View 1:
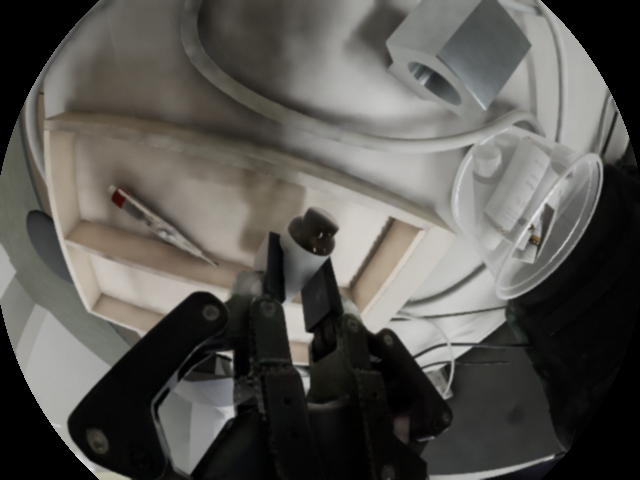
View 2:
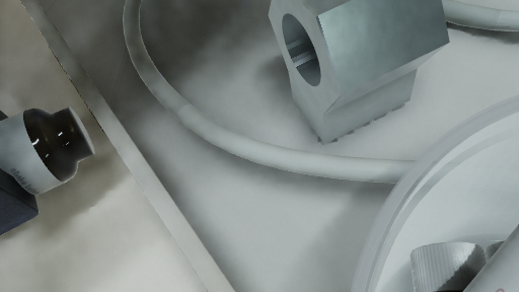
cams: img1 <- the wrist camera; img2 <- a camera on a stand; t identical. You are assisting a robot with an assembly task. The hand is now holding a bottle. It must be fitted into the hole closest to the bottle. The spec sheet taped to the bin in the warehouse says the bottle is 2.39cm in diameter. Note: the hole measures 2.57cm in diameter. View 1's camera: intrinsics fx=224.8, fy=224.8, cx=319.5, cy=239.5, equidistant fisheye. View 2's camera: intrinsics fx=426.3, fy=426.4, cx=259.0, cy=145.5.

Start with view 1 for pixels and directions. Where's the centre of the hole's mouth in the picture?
(434, 83)
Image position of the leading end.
(324, 218)
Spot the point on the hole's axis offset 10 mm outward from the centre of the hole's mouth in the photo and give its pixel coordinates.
(420, 101)
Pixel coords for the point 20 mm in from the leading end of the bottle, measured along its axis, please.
(301, 249)
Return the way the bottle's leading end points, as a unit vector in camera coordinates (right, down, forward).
[0.52, -0.70, -0.49]
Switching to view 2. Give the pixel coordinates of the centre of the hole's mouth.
(300, 51)
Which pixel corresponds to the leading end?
(81, 130)
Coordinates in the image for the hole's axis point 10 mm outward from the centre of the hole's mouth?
(274, 63)
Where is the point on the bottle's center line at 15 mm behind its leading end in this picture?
(33, 152)
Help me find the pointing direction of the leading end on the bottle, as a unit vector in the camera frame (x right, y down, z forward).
[0.88, -0.43, 0.17]
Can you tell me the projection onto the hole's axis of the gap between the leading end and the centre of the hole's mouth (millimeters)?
73.3
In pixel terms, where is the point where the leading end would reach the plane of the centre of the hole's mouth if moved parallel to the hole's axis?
(293, 33)
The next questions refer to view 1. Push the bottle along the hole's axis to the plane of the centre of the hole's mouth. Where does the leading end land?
(433, 77)
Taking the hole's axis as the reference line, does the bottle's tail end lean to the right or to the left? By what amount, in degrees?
1° right
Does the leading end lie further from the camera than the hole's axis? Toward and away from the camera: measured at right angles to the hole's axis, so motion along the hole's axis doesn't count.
no
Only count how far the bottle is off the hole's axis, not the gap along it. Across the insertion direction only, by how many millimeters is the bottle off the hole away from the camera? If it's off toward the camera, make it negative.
-5.9 mm
